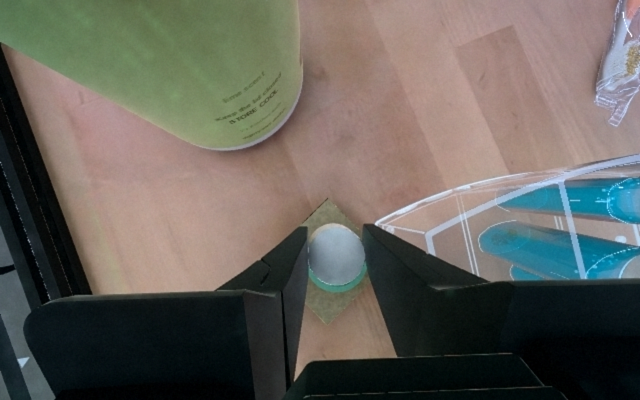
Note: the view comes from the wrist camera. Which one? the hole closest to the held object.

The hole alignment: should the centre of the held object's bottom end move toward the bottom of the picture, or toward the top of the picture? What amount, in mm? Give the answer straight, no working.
down, 11 mm

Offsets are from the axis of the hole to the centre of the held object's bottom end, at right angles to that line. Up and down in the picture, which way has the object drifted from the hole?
Up

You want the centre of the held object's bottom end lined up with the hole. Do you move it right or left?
right

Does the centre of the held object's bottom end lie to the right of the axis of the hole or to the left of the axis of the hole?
left
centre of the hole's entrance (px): x=336, y=260
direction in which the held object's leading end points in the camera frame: [-0.02, 0.05, 1.00]
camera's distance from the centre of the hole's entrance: 14.4 cm
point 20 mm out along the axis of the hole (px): x=340, y=269

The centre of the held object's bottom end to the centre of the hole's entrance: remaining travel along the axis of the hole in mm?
Hard to tell from nearly end-on: roughly 21 to 37 mm. A look from the side would help.
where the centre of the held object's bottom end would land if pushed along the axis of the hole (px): x=329, y=241
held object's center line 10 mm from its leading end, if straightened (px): x=335, y=252
